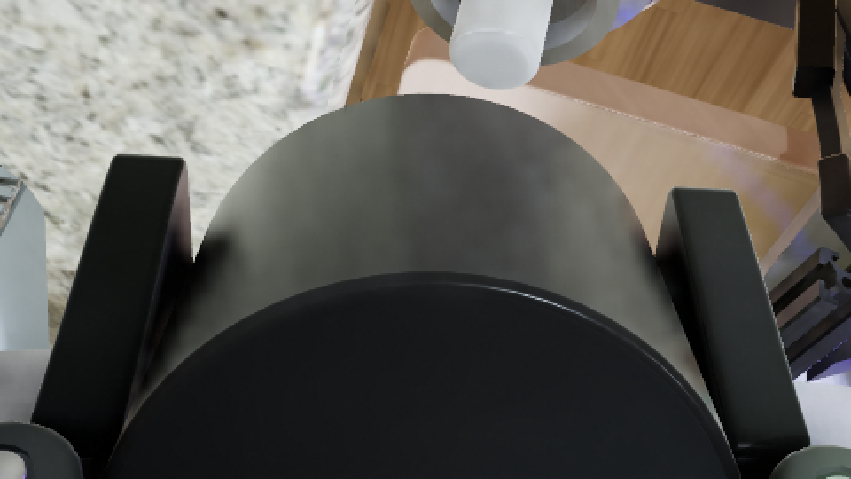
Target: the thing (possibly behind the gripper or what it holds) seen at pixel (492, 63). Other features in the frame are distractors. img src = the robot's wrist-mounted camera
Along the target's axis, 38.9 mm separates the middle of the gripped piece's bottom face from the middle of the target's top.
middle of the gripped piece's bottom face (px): (428, 314)
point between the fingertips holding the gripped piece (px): (430, 234)
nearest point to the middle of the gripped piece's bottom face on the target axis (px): (429, 314)
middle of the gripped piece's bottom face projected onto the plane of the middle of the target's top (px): (490, 63)

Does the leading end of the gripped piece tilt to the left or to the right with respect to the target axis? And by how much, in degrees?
left, 6°

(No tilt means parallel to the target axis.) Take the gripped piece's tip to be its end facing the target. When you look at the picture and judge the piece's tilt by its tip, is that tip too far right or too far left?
The tip is too far left.

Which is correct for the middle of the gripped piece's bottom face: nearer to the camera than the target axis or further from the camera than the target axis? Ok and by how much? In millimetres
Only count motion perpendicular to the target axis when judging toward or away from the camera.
further, 0.1 mm

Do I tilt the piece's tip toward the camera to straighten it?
Yes.

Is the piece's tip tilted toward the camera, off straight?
No.
